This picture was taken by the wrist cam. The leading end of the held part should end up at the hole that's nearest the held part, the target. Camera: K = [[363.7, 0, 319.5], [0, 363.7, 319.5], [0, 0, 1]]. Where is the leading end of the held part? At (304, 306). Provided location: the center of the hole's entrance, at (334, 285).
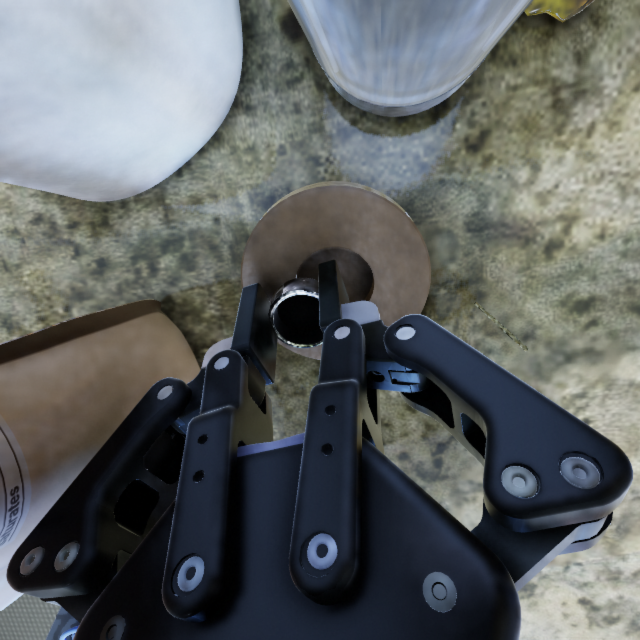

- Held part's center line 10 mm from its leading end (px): (302, 319)
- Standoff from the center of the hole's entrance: 2.7 mm
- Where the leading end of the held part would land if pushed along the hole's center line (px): (304, 304)
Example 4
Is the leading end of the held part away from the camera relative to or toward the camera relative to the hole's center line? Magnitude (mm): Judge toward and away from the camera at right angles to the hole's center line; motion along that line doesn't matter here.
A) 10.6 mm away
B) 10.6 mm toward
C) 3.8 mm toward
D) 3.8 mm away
A
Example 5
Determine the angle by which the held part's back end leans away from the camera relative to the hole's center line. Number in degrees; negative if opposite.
2
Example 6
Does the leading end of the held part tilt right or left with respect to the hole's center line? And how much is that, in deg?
2° left
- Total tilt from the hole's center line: 3°
